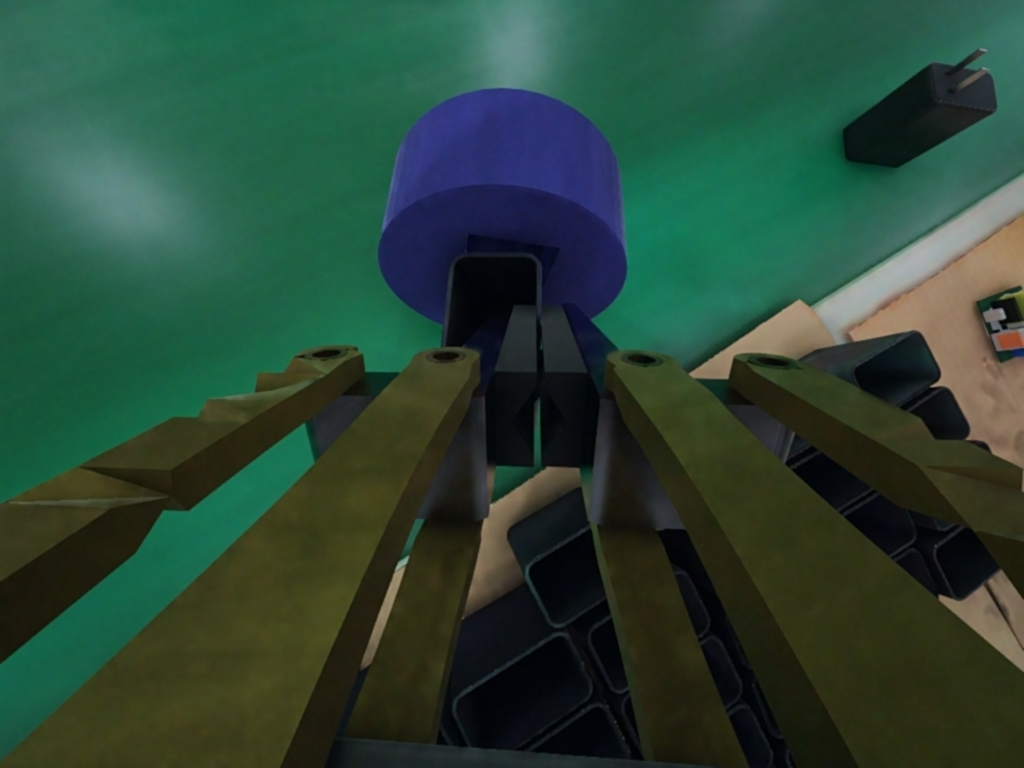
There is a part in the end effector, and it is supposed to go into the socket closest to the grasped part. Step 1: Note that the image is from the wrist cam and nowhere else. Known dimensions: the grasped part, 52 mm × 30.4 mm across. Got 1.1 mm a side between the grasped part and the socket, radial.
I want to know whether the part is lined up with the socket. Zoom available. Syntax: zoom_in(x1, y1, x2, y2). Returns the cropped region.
zoom_in(410, 200, 590, 380)
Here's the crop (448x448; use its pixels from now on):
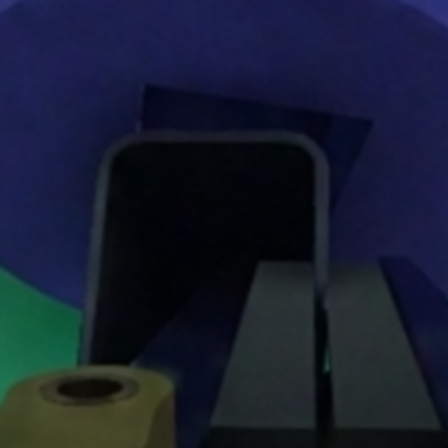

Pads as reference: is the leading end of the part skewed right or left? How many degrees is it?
Hard to tell from this view: somewhere between 27° left and 15° right. I'd look again from closer, or from another side.

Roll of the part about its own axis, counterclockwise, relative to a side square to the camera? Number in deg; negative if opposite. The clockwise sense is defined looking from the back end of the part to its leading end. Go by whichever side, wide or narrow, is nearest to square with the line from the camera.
6

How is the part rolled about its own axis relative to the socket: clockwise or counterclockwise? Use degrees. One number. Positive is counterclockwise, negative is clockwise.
12

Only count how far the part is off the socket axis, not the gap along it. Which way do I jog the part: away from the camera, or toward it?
away

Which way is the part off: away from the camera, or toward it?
toward
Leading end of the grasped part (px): [228, 235]
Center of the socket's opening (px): [231, 213]
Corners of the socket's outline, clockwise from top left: [141, 83], [374, 119], [292, 302], [125, 282]
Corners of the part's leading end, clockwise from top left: [117, 129], [313, 129], [307, 312], [168, 310]
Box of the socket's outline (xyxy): [125, 83, 374, 302]
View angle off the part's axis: 58°
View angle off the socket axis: 56°
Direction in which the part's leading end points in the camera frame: [0.04, -0.95, 0.31]
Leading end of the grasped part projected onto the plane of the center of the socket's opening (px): [230, 202]
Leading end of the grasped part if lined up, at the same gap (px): [229, 246]
